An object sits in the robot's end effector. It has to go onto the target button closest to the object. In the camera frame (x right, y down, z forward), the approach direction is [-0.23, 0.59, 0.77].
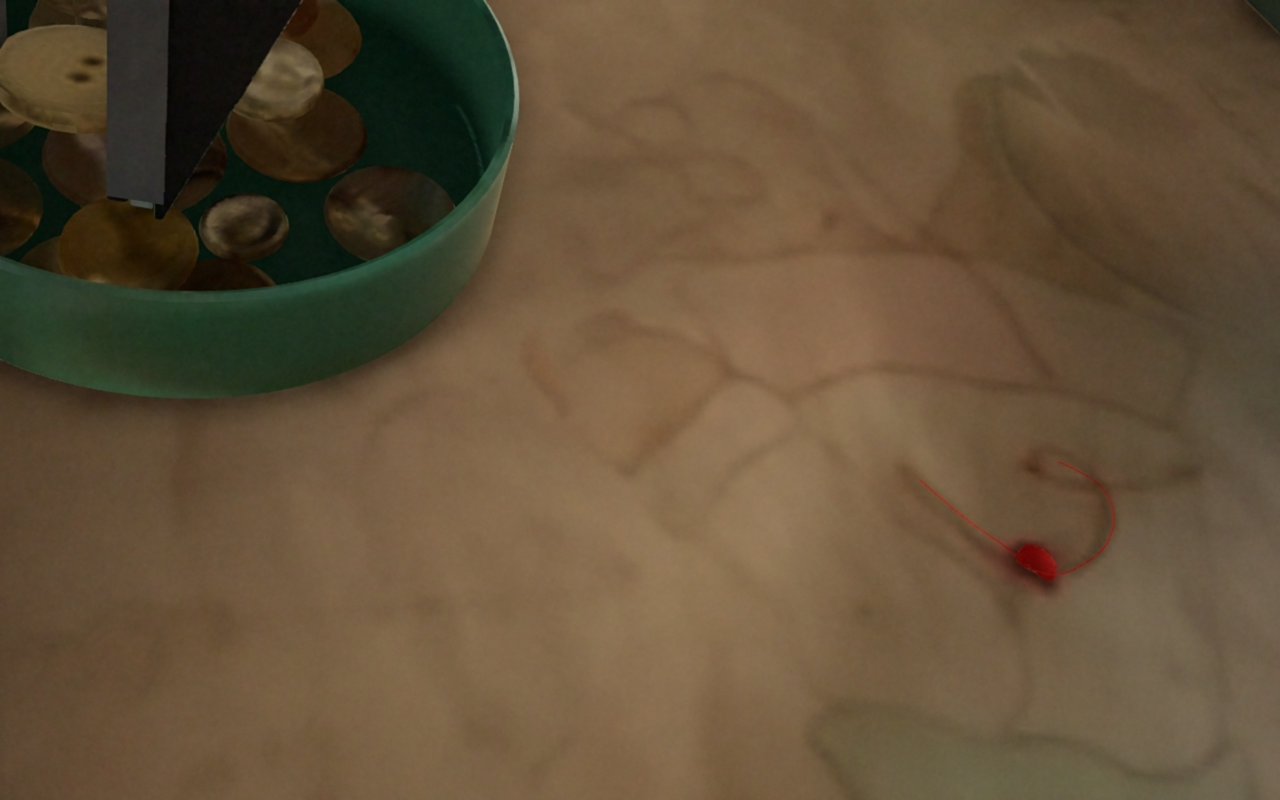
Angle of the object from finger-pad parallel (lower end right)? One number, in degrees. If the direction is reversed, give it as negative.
0.2
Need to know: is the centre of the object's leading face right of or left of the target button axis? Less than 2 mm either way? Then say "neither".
Left
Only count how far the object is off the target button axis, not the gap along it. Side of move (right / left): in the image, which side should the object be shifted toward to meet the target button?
Right
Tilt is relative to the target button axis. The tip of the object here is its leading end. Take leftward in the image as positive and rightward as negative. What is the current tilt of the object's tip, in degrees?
1.9°
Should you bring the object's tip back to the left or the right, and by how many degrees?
The right, 1.9°
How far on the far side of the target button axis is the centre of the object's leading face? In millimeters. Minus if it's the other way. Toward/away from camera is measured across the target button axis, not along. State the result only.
0
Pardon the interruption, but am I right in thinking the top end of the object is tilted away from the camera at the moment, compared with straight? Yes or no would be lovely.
Yes
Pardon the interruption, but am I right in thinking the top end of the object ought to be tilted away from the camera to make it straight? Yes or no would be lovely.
No
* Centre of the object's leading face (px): (80, 92)
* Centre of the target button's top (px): (135, 148)
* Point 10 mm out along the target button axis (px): (130, 89)
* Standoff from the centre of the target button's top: 10 mm
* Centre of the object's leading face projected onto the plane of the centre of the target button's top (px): (88, 151)
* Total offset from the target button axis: 6 mm
